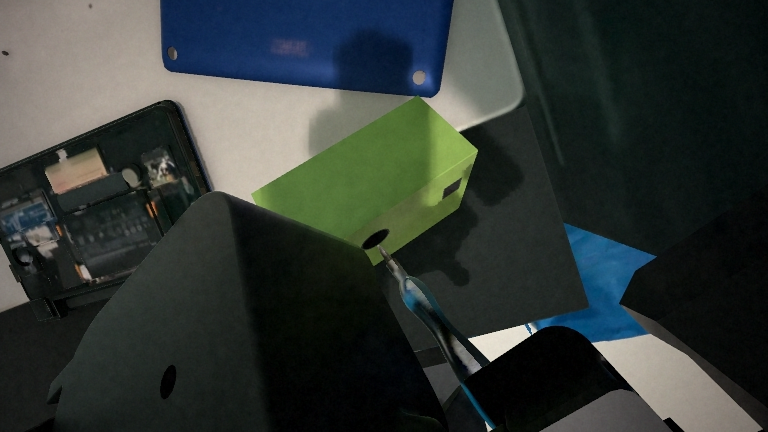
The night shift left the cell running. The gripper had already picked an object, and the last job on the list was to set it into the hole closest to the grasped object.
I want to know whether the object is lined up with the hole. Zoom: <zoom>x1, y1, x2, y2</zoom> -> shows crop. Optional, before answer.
<zoom>350, 200, 490, 340</zoom>
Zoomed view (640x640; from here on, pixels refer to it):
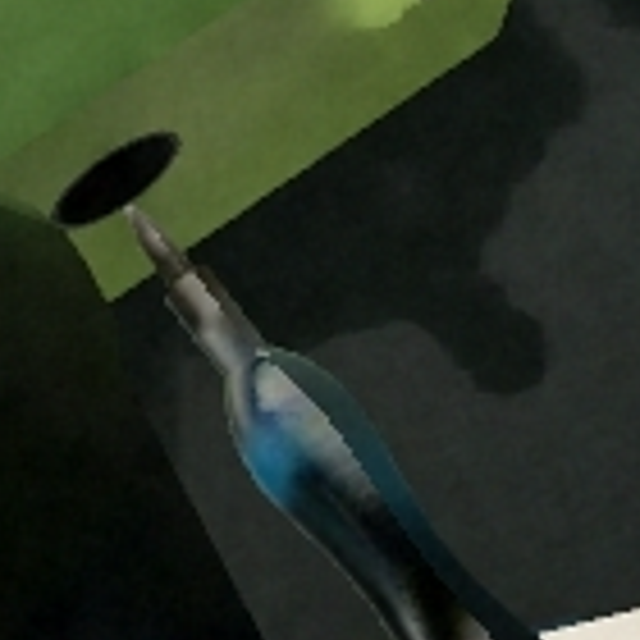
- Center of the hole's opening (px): x=116, y=182
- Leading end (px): x=127, y=206
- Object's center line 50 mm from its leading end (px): x=400, y=566
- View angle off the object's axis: 76.3°
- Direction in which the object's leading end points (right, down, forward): [-0.59, -0.74, 0.31]
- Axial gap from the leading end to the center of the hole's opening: 4 mm
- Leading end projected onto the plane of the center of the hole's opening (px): x=109, y=180
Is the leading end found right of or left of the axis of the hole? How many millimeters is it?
Left, 1 mm
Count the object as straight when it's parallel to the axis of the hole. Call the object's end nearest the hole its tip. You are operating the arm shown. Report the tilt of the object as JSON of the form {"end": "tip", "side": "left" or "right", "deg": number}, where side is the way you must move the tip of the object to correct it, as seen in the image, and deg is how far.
{"end": "tip", "side": "right", "deg": 2.1}
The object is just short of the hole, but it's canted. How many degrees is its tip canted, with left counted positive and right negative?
+2.1°
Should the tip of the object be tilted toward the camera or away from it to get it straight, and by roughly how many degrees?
Away from the camera, 5.3°
